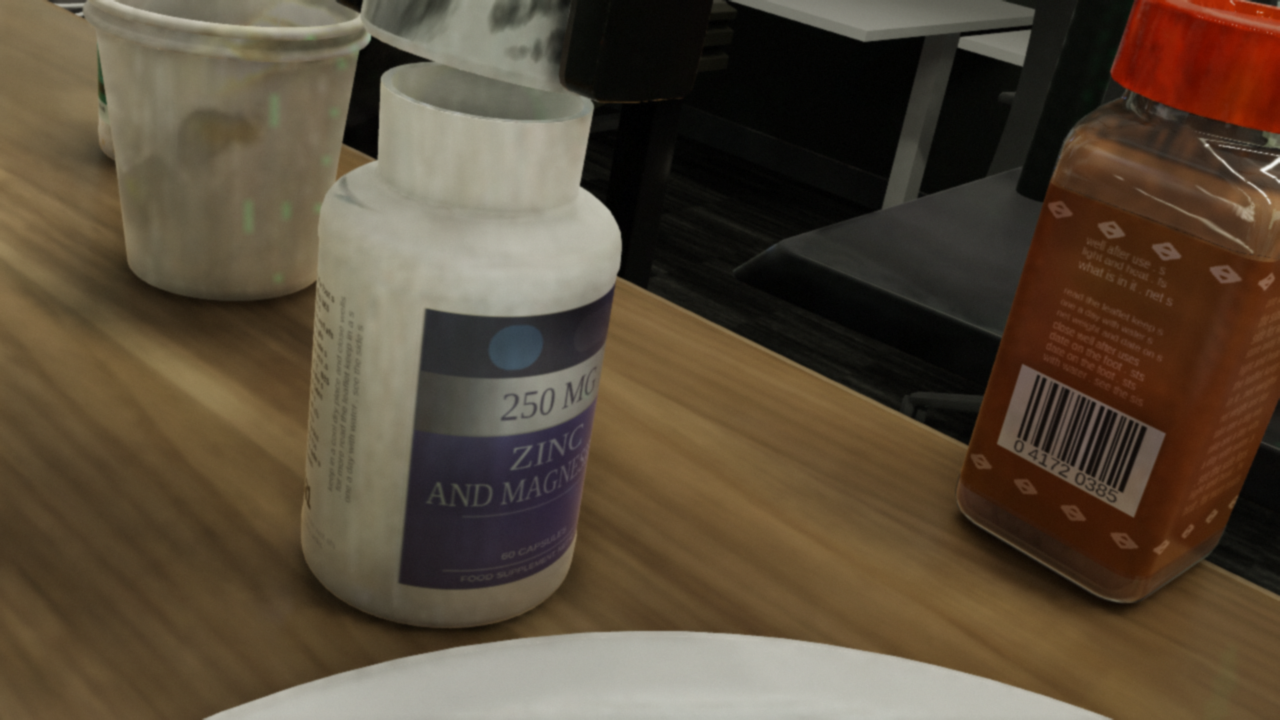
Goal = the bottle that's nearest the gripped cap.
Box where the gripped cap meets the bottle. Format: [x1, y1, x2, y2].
[250, 0, 720, 470]
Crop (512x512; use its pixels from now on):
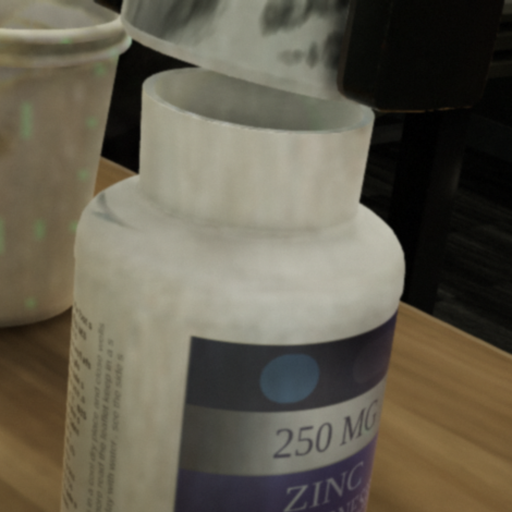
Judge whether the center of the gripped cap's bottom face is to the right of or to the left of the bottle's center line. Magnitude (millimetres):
0.1 mm right
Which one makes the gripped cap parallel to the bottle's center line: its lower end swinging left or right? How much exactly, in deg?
7° right
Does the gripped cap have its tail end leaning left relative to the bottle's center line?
no
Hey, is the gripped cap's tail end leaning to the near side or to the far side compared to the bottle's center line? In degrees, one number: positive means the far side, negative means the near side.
7
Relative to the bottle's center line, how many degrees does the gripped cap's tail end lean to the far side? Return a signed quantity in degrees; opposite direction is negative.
7
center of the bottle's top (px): (259, 98)
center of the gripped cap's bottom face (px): (263, 67)
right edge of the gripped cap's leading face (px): (403, 103)
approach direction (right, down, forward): [-0.16, 0.89, 0.43]
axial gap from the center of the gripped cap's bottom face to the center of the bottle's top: 4.1 mm
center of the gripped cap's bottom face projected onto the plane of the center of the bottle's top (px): (260, 97)
